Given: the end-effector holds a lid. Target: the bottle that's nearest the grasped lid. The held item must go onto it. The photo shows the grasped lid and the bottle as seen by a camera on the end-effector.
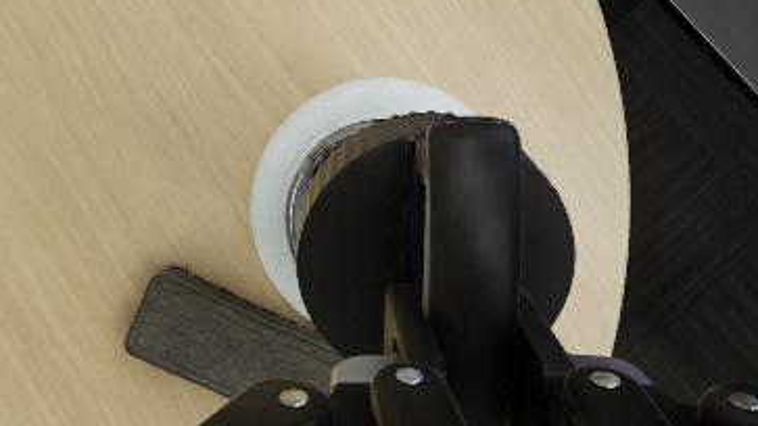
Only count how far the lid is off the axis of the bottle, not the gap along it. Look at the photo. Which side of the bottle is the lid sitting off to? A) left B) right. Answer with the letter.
B

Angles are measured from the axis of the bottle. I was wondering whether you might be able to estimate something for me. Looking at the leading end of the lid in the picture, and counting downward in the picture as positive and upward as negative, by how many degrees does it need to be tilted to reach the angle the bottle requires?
+18°

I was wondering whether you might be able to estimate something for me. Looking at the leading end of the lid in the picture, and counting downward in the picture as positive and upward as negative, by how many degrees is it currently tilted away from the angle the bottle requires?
-18°

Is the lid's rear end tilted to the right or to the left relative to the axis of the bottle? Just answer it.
Right

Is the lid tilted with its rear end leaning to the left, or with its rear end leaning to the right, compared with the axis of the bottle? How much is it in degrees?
5° right

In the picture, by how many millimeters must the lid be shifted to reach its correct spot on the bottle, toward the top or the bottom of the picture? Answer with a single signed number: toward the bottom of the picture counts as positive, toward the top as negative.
-1.1 mm

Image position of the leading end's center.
[423, 231]

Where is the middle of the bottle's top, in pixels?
[383, 220]

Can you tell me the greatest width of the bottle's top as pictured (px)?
198

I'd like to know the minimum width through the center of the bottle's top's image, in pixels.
193

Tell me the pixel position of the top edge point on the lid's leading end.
[428, 109]

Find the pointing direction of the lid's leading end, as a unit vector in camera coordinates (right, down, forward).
[0.02, -0.27, 0.96]

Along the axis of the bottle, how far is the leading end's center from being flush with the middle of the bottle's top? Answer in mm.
Unclear from nearly end-on: roughly 4 to 28 mm. A look from the side would help.

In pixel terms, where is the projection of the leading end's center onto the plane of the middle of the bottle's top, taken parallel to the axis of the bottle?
[420, 224]

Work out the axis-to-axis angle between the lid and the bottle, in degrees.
18
